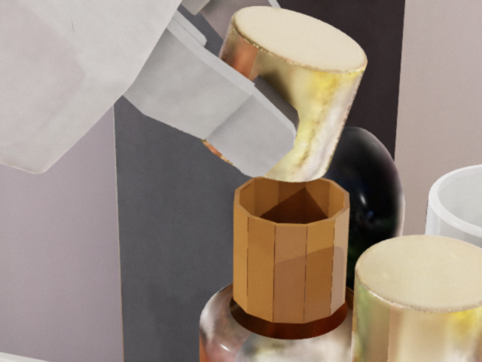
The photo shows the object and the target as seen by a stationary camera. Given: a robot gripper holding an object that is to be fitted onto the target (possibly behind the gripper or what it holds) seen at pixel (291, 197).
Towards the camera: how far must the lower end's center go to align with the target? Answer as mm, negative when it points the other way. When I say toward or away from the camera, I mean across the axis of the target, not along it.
0.9
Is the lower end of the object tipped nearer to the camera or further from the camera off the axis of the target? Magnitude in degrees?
further, 1.5°
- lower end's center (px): (262, 144)
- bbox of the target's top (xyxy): [234, 172, 350, 225]
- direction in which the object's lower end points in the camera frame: [-0.29, 0.84, 0.45]
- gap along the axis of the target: 16.2 mm
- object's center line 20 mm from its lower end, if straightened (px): (263, 79)
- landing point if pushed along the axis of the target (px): (261, 195)
